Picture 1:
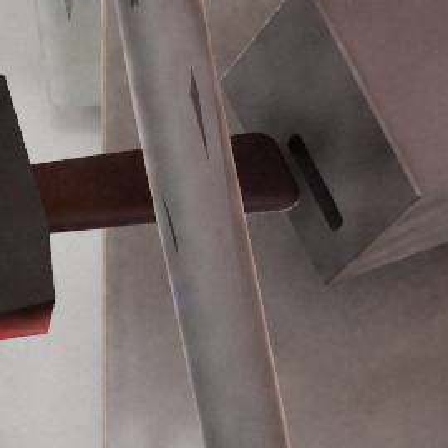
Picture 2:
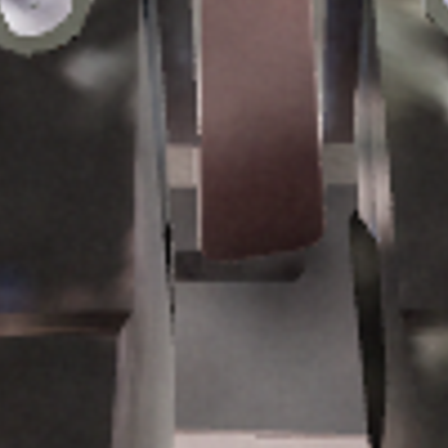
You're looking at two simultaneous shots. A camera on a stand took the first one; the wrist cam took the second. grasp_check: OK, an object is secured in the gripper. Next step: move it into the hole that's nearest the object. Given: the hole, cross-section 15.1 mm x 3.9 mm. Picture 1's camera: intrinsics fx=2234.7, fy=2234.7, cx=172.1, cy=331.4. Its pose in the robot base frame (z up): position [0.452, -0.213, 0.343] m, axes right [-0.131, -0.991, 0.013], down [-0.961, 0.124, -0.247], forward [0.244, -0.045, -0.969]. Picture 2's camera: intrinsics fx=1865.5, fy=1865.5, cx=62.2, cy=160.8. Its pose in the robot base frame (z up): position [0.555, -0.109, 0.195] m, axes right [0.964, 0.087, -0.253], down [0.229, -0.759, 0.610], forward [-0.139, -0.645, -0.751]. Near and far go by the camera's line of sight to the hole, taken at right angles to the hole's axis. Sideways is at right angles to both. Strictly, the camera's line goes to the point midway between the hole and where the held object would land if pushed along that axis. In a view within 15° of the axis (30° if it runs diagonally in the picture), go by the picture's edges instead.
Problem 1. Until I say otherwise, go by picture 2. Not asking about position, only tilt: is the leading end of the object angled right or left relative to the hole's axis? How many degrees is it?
11° left
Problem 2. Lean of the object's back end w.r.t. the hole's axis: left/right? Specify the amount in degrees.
11° right
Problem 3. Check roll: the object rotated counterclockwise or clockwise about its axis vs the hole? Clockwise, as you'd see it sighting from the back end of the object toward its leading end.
Counterclockwise
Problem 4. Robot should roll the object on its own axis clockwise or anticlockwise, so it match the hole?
clockwise
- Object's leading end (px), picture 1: (287, 168)
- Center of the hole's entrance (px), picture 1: (315, 182)
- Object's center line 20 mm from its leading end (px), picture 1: (159, 184)
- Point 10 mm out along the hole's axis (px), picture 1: (258, 200)
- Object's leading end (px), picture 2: (261, 248)
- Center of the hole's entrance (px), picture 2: (237, 265)
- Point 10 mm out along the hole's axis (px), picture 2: (215, 223)
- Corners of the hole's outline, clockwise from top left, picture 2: (174, 249), (305, 249), (302, 281), (169, 280)
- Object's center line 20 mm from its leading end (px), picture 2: (258, 151)
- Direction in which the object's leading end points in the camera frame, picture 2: [0.11, 0.53, 0.84]
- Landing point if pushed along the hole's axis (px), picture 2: (267, 259)
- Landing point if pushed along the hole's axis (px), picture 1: (302, 163)
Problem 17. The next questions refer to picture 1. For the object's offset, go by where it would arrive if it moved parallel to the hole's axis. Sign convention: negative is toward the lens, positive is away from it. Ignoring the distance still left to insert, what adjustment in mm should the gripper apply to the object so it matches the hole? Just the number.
-1.6
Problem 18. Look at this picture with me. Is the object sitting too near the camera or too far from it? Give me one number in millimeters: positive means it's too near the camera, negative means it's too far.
-1.6 mm
